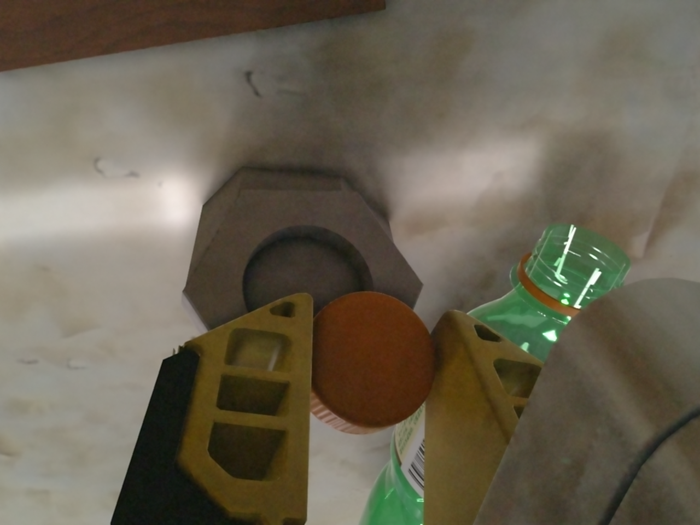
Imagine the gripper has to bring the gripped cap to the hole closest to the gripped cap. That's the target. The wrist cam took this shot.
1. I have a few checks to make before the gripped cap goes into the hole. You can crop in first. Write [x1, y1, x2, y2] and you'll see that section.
[150, 105, 570, 525]
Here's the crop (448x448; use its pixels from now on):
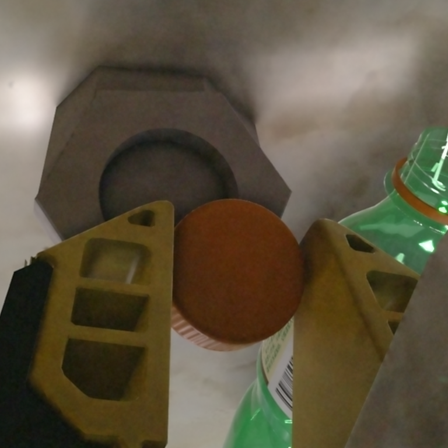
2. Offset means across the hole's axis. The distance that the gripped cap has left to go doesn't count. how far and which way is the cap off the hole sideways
11.4 mm right
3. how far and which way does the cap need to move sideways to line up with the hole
11.4 mm left
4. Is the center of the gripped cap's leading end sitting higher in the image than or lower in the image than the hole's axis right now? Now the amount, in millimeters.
18.5 mm lower
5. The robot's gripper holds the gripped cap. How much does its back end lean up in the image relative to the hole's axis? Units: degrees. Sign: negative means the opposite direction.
0
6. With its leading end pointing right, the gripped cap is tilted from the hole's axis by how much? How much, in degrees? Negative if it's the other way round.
+1
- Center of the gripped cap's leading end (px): [221, 279]
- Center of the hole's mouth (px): [170, 194]
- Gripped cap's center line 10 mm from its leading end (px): [234, 270]
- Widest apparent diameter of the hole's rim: 143 px
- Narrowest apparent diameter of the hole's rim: 133 px
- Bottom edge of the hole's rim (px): [169, 265]
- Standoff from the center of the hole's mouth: 0.8 mm
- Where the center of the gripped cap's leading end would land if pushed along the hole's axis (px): [220, 280]
